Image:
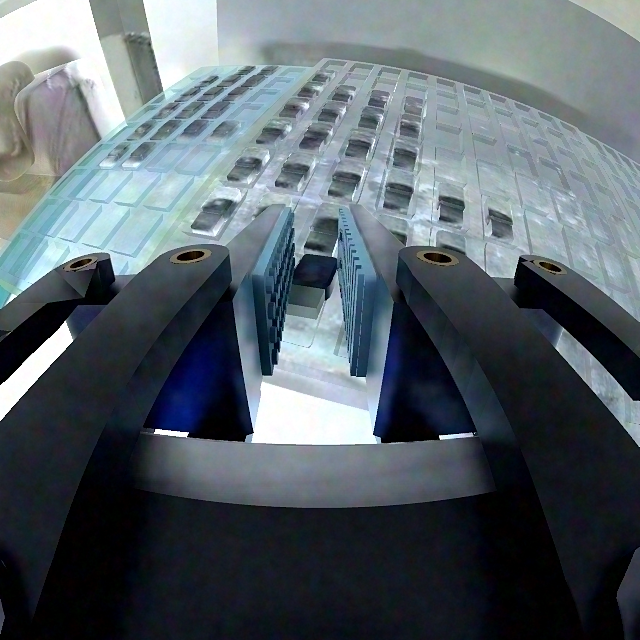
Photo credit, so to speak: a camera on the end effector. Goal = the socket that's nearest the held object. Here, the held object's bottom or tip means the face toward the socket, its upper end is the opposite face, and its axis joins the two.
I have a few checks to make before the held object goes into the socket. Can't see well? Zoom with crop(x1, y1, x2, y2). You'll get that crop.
crop(210, 220, 390, 400)
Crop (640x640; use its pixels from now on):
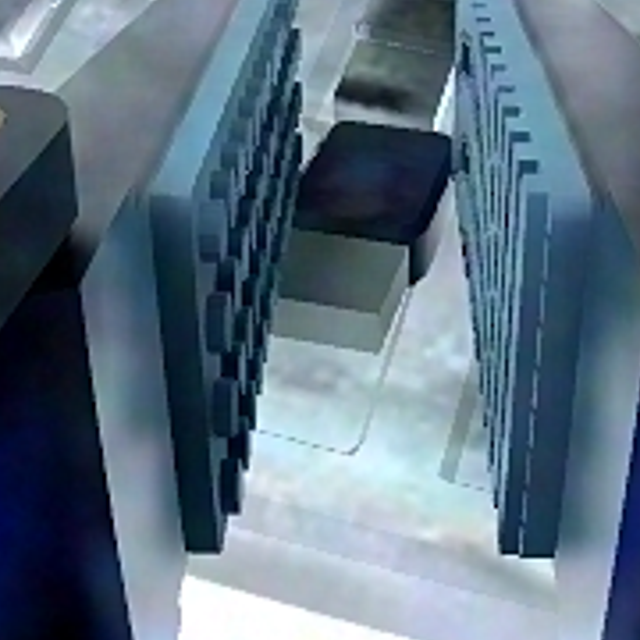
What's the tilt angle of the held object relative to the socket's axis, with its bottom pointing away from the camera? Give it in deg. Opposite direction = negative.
-20
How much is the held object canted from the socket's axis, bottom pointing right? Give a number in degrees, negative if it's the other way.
-1
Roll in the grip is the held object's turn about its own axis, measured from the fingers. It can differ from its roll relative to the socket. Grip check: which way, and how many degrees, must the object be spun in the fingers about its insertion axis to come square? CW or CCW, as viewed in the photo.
CCW 15°
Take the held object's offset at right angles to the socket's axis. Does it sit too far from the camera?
No.
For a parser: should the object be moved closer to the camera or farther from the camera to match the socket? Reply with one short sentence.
It should be moved farther from the camera.
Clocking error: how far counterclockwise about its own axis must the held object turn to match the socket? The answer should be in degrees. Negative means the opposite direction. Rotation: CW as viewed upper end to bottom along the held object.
-1
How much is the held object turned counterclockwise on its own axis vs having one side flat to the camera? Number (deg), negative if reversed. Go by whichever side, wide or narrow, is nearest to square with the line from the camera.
-17
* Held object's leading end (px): (359, 259)
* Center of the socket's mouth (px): (316, 284)
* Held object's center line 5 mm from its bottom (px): (358, 216)
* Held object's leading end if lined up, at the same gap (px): (312, 241)
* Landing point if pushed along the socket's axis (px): (360, 301)
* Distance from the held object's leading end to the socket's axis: 5 mm
